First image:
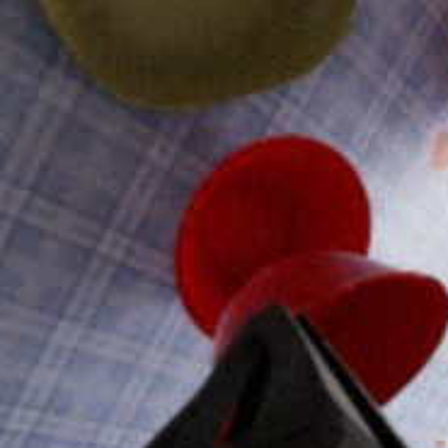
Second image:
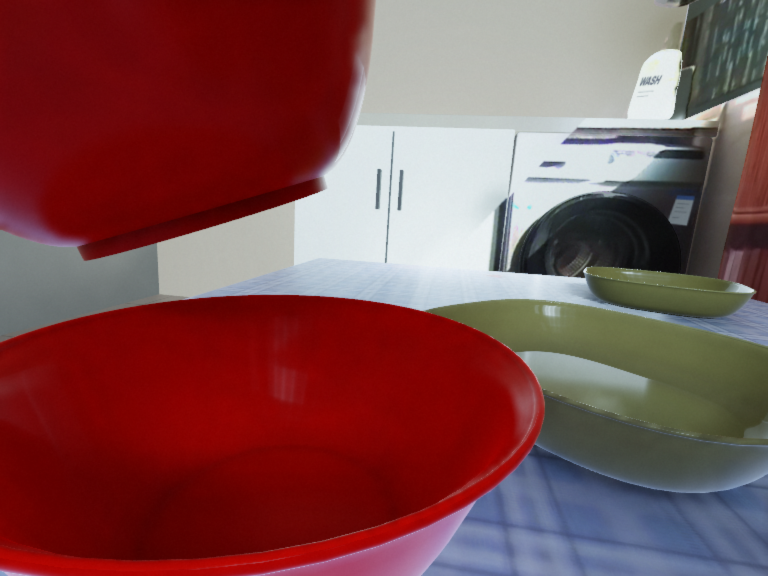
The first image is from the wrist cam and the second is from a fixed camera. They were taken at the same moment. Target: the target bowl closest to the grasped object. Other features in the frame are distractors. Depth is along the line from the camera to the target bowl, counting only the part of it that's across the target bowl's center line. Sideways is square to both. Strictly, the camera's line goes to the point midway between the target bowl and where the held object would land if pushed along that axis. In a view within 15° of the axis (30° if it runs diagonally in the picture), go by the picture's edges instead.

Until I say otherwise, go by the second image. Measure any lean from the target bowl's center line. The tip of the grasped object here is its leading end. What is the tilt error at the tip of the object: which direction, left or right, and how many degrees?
Right, 20°
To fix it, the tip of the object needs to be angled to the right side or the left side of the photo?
It needs to be angled to the left side.
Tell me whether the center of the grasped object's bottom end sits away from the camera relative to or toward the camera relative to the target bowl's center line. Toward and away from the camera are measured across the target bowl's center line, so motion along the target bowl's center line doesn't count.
away
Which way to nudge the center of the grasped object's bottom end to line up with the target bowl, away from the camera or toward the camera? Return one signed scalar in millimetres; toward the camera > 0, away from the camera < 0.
14.8
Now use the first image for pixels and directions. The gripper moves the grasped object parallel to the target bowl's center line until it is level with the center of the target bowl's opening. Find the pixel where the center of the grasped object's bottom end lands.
(254, 280)
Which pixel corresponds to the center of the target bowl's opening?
(282, 253)
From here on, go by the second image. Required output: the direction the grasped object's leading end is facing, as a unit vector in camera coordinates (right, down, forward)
[0.26, 0.91, 0.31]
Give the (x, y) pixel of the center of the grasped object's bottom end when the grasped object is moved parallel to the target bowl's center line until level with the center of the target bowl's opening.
(219, 330)
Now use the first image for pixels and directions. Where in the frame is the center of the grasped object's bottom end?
(282, 301)
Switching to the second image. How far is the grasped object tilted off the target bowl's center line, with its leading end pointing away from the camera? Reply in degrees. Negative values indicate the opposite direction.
2
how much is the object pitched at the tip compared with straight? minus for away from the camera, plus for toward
-2°
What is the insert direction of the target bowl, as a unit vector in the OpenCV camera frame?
[-0.06, 0.98, 0.18]
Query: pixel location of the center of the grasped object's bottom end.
(217, 219)
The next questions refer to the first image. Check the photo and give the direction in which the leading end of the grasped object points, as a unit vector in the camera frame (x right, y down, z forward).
[-0.47, -0.69, 0.55]
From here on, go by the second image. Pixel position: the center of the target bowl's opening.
(277, 347)
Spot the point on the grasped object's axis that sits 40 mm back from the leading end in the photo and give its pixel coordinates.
(139, 29)
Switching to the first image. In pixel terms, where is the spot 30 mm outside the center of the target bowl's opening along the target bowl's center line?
(316, 273)
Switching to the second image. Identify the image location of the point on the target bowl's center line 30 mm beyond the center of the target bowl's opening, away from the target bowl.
(278, 211)
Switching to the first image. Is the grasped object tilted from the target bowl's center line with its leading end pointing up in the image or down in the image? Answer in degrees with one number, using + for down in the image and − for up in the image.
-16
